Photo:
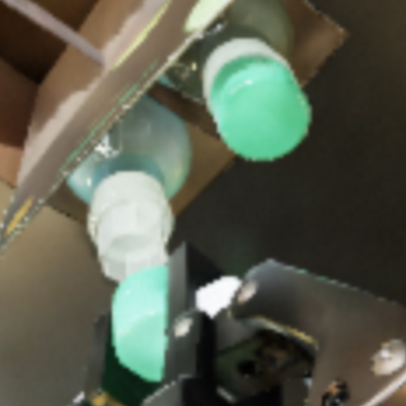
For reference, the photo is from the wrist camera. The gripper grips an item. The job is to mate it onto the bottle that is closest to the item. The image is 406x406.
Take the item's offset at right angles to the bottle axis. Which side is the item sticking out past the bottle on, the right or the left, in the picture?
right
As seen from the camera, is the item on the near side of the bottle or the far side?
far
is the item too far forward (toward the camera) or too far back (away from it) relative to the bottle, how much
too far back, 5.5 mm
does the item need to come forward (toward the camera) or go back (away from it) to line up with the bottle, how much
forward, 5.5 mm
